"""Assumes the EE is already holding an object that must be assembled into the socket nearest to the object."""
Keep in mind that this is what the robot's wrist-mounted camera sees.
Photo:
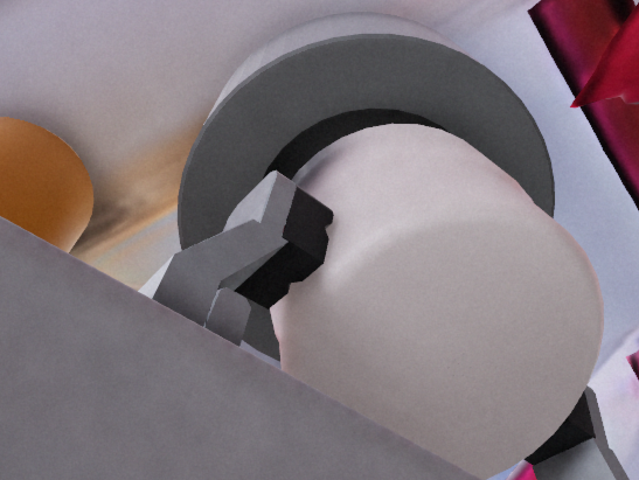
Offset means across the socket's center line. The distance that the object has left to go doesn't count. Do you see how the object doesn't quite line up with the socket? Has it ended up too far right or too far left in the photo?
It's ended up too far right.
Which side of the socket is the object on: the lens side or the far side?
the lens side
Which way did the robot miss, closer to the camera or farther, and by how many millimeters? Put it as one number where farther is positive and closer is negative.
-1.3 mm
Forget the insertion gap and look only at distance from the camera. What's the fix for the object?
Move it away from the camera.
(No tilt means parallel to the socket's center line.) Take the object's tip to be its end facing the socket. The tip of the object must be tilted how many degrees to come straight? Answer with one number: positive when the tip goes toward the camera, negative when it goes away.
+2°
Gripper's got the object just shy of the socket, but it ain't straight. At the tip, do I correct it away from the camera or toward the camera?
Toward
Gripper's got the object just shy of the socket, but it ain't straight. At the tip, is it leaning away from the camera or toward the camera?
Away
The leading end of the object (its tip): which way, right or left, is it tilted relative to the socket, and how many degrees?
Left, 6°
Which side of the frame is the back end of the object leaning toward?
Right
